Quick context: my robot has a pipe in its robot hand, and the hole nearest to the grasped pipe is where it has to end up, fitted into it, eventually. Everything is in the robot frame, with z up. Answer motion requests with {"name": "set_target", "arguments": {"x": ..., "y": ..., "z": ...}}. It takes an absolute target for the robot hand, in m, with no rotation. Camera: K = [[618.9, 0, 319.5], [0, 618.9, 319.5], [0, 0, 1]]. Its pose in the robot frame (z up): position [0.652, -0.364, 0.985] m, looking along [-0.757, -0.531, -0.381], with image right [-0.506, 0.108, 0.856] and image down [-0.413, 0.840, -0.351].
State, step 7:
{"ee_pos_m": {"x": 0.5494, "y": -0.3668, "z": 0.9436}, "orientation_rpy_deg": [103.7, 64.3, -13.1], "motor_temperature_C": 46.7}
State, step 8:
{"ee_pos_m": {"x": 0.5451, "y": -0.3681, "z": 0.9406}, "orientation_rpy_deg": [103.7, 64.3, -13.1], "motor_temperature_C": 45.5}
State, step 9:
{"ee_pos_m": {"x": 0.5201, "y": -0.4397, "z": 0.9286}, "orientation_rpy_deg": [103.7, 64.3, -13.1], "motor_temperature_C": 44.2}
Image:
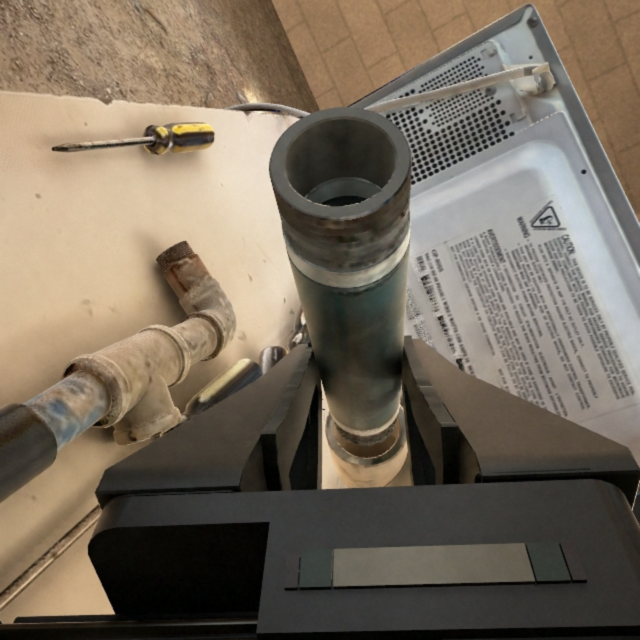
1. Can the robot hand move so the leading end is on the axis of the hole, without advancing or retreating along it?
{"name": "set_target", "arguments": {"x": 0.5201, "y": -0.4396, "z": 0.9286}}

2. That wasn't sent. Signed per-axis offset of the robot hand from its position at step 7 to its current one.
{"x": -0.0293, "y": -0.0729, "z": -0.0150}
